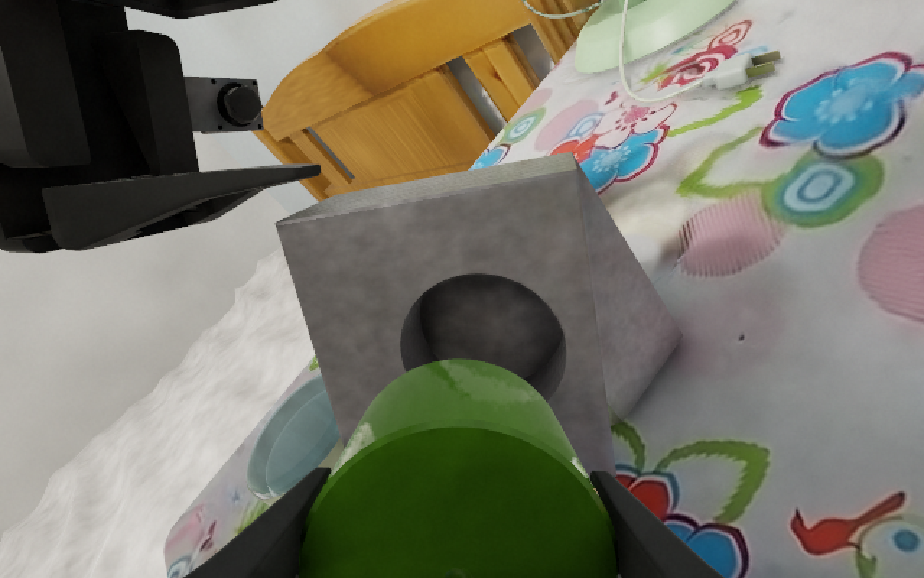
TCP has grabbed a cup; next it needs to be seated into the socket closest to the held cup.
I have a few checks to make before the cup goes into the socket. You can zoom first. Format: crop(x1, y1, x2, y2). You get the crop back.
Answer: crop(190, 18, 750, 578)
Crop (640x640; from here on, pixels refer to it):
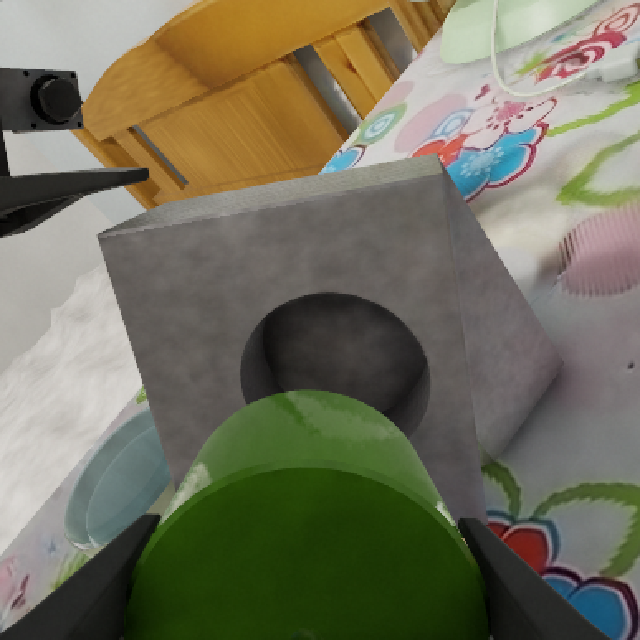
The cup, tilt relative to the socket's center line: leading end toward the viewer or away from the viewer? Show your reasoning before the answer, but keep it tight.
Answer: If it were straight, the cup would be seen about 39° from end-on
It's seen about 22° from end-on
Its back end leans 39 - 22 = 17° toward the viewer, so its leading end points away from the viewer
Answer: Away
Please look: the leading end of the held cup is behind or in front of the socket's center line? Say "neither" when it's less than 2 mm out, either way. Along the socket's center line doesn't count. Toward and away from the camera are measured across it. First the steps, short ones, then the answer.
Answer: Leading end at [307, 512], socket at [333, 383]
Gap along the axis ≈ 45.7 mm
Pushed straight in, it lands at [334, 407]
Its miss has a component of 22.8 px away from the viewer
Scale that way ≈ 3.2 px/mm
Offset = 22.8 / 3.2 = 7.1 mm
Answer: Behind
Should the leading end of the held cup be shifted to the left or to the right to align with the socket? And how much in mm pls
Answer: 2.0 mm left
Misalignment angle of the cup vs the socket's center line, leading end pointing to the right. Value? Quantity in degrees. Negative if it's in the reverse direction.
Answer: -5
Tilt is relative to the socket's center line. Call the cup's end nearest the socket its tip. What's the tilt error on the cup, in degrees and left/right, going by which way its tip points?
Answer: 5° left
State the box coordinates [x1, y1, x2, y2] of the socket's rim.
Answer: [240, 292, 430, 465]
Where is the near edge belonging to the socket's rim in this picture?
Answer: [356, 295]
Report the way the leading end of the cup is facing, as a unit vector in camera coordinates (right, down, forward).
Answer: [0.00, -0.07, 1.00]
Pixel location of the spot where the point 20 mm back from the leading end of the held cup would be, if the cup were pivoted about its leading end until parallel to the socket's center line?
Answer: [289, 583]
